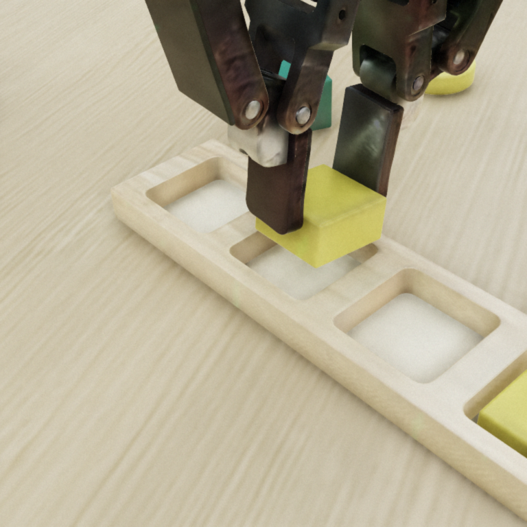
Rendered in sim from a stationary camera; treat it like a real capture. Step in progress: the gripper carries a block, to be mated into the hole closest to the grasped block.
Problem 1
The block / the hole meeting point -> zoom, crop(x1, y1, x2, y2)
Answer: crop(210, 140, 500, 430)
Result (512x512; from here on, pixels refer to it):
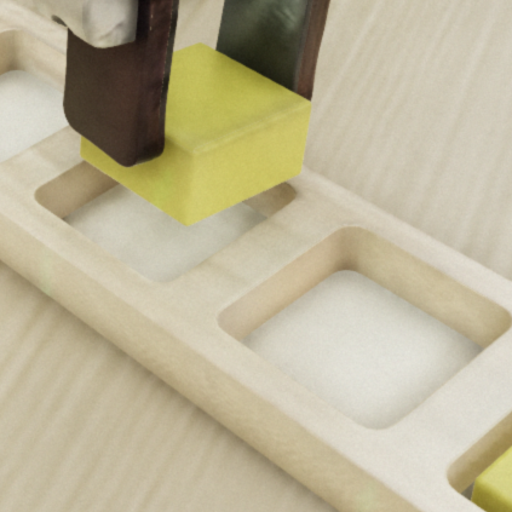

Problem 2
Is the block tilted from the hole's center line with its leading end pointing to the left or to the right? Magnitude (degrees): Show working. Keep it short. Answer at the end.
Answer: Leading end at [189, 166]
10 mm back along its center line: [194, 122]
If it were straight, that would be at [189, 125]
The difference has a component of 4.8 px to the right
At about 5.23 px/mm, that's 4.8 / 5.23 = 0.9 mm
Its tail end leans asin(0.9 / 10) = 5° that way, so its leading end points to the left
Answer: 5° left

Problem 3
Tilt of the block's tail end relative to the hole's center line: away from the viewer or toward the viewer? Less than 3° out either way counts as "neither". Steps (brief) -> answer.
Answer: Leading end at [189, 166]
10 mm back along its center line: [194, 122]
If it were straight, that would be at [189, 125]
The difference has a component of 3.2 px away from the viewer
At about 3.08 px/mm, that's 3.2 / 3.08 = 1.0 mm
Its tail end leans asin(1.0 / 10) = 6° that way, so its leading end points toward the viewer
Answer: away

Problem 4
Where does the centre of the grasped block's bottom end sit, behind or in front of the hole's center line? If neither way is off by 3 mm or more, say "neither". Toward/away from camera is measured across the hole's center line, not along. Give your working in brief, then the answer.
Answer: Leading end at [189, 166], hole at [164, 193]
Gap along the axis ≈ 7.5 mm
Pushed straight in, it lands at [189, 196]
Its miss has a component of 3.0 px toward the viewer
Scale that way ≈ 3.15 px/mm
Offset = 3.0 / 3.15 = 1.0 mm
Answer: neither

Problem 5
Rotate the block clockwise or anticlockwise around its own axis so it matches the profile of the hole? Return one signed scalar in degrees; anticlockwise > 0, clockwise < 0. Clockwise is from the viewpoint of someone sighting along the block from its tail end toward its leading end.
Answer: 1

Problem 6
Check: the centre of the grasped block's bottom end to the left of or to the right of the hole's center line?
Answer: right

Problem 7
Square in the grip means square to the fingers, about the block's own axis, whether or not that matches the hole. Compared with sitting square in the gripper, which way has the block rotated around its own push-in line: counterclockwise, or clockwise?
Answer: It has rotated counterclockwise, by 3 degrees.

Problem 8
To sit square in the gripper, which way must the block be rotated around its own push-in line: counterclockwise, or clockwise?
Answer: It must be rotated clockwise, by 3 degrees.

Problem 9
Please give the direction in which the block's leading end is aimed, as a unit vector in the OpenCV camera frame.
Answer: [-0.06, 0.83, 0.56]

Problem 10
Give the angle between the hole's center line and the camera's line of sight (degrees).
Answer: 51

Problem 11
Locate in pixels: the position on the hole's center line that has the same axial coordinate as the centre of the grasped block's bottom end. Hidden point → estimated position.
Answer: [163, 163]

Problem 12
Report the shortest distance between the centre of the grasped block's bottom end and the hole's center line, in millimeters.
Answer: 5.2
